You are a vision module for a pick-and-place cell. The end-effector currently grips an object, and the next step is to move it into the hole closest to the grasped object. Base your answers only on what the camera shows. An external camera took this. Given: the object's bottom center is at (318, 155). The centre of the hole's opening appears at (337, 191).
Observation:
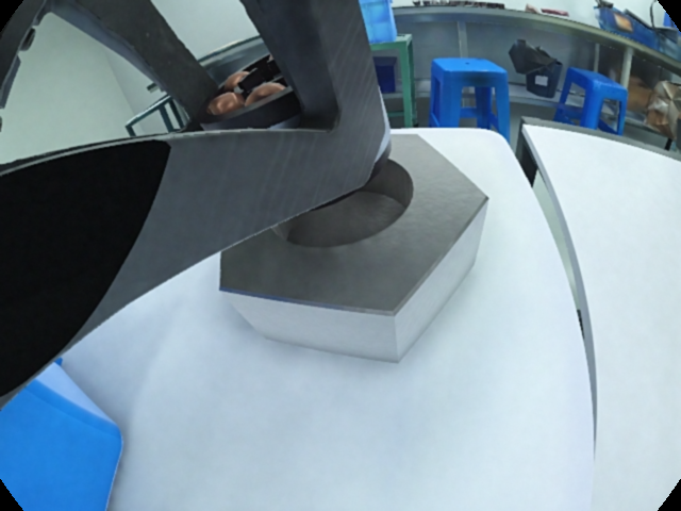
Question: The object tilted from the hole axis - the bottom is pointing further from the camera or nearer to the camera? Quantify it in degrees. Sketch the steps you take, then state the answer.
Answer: Bottom at (318, 155)
20 mm back along its center line: (282, 84)
If it were straight, that would be at (295, 76)
The difference has a component of 2.3 px nearer to the camera
At about 0.88 px/mm, that's 2.3 / 0.88 = 2.6 mm
Its tail end leans asin(2.6 / 20) = 7° that way, so its bottom points further from the camera
Answer: Further, 7 degrees
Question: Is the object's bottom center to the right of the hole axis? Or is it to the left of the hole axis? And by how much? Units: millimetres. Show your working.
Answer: Bottom at (318, 155), hole at (337, 191)
Gap along the axis ≈ 10.8 mm
Pushed straight in, it lands at (329, 190)
Its miss has a component of 7.9 px to the left
Scale that way ≈ 3.87 px/mm
Offset = 7.9 / 3.87 = 2.0 mm
Answer: Left, 2.0 mm
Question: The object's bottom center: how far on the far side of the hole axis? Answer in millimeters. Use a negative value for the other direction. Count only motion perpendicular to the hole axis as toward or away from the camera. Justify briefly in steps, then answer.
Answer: Bottom at (318, 155), hole at (337, 191)
Gap along the axis ≈ 10.8 mm
Pushed straight in, it lands at (329, 190)
Its miss has a component of 2.4 px further from the camera
Scale that way ≈ 2.19 px/mm
Offset = 2.4 / 2.19 = 1.1 mm
Answer: 1.1
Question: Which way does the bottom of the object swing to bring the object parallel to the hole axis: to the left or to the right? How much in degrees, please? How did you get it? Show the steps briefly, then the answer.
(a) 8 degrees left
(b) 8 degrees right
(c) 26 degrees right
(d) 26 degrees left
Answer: Bottom at (318, 155)
20 mm back along its center line: (282, 84)
If it were straight, that would be at (295, 76)
The difference has a component of 14.6 px to the left
At about 5.0 px/mm, that's 14.6 / 5.0 = 2.9 mm
Its tail end leans asin(2.9 / 20) = 8° that way, so its bottom points to the right
Answer: a
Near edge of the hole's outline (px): (352, 243)
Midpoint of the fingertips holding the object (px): (279, 140)
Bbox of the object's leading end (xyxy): [255, 114, 391, 212]
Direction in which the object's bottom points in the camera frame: [0.32, 0.49, 0.81]
